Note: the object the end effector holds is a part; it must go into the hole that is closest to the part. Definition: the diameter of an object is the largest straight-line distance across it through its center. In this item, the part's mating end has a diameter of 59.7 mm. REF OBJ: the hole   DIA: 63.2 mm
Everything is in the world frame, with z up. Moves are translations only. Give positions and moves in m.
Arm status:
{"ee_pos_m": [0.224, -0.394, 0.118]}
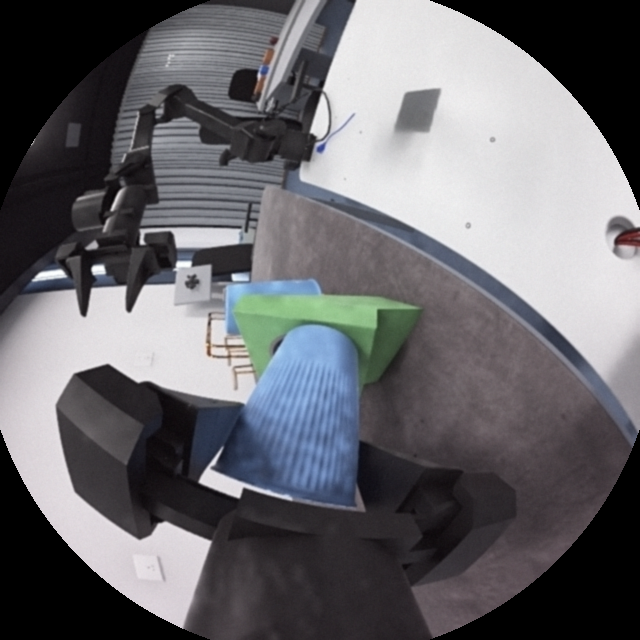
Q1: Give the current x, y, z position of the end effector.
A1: [0.224, -0.394, 0.118]
